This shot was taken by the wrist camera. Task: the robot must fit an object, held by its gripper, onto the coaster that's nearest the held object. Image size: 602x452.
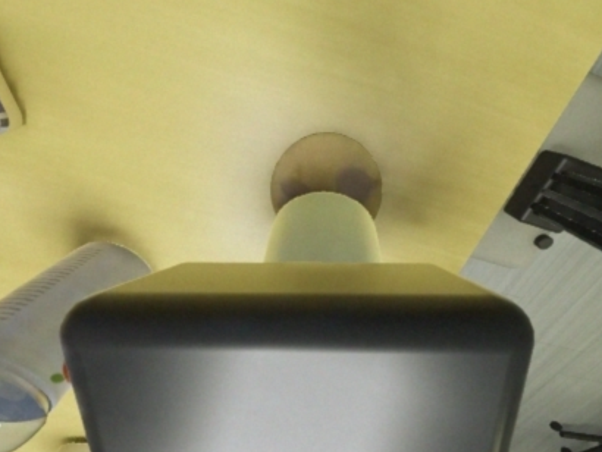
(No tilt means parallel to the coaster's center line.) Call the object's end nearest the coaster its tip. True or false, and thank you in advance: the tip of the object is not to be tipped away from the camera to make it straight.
False
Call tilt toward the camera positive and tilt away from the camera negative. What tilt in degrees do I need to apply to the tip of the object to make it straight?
-14.5°
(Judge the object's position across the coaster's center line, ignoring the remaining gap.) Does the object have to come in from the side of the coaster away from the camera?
Yes
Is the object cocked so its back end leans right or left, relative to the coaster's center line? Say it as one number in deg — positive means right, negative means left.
-0.4
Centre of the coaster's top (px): (326, 196)
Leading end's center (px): (323, 238)
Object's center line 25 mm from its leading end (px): (322, 260)
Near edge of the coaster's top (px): (326, 132)
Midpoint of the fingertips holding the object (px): (322, 313)
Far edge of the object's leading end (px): (323, 274)
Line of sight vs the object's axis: 38.2°
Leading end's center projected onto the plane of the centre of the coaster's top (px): (323, 225)
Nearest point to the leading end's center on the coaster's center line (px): (326, 207)
